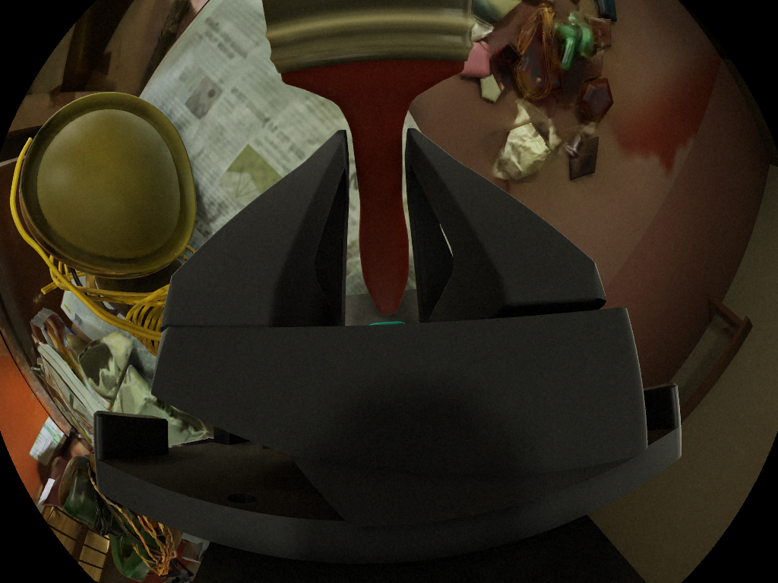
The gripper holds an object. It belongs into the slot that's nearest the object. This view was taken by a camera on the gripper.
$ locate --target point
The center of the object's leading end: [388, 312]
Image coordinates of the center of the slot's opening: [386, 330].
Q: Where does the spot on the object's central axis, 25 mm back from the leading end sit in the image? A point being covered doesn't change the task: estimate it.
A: [386, 290]

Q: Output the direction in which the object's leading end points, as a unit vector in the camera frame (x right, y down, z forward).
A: [0.03, 0.56, 0.83]

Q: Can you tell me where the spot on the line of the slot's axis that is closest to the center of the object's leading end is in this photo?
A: [385, 327]

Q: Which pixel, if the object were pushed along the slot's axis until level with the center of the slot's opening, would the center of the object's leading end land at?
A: [388, 315]

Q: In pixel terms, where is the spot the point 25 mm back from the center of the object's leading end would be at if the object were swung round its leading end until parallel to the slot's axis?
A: [386, 285]

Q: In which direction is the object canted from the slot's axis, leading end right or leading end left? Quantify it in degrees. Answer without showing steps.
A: 0°

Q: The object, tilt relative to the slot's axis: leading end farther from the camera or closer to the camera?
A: Farther

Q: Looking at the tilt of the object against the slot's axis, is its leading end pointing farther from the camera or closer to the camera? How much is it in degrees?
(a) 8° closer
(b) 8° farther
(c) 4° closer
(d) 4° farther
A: b

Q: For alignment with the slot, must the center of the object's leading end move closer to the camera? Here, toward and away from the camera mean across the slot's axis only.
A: Yes

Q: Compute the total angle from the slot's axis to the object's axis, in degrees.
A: 8
